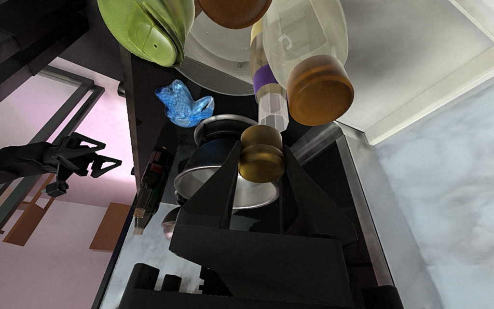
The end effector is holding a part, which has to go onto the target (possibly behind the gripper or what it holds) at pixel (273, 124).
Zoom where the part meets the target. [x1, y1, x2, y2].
[160, 100, 290, 230]
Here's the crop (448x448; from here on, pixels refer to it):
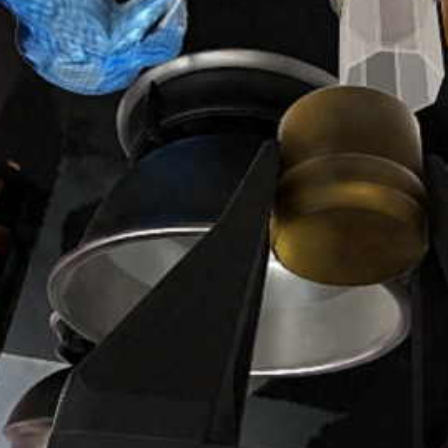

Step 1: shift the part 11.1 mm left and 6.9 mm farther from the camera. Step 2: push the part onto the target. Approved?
No. That move goes the wrong way. Swing the part's back end 3° farther from the camera, pivoting on its leading end. Shift the part 11.1 mm right and 6.9 mm farther from the camera. Then guide it straight on.

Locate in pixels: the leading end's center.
(348, 134)

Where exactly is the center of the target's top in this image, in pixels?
(390, 85)

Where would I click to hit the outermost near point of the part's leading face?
(344, 83)

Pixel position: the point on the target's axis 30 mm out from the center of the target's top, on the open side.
(395, 175)

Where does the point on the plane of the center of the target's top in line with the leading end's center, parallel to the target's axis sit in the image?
(348, 69)
